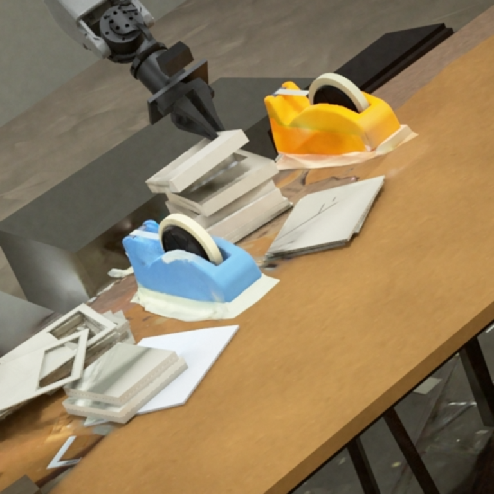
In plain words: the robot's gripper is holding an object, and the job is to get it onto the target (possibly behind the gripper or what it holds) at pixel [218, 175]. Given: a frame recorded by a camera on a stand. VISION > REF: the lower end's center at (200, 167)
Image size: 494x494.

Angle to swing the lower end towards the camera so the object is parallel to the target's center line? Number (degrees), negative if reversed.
-10
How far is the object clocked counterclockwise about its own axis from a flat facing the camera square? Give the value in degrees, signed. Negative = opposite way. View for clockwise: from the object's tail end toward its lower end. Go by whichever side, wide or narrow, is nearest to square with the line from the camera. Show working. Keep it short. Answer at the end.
Across its lower end, its midline runs from (165, 192) to (233, 142)
Square to the camera, that would run from (163, 191) to (236, 142)
So it's rolled about 16° counterclockwise
So: 16
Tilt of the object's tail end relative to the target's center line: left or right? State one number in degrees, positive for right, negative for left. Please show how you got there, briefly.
Lower end at (200, 167)
10 mm back along its center line: (196, 161)
If it were straight, that would be at (197, 160)
The difference has a component of 1.1 px left
At about 0.74 px/mm, that's 1.1 / 0.74 = 1.5 mm
Its tail end leans asin(1.5 / 10) = 9° that way, so its lower end points right
So: -9
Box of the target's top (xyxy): [163, 147, 274, 204]
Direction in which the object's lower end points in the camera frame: [0.54, 0.81, 0.21]
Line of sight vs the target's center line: 70 degrees
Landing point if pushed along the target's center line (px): (206, 181)
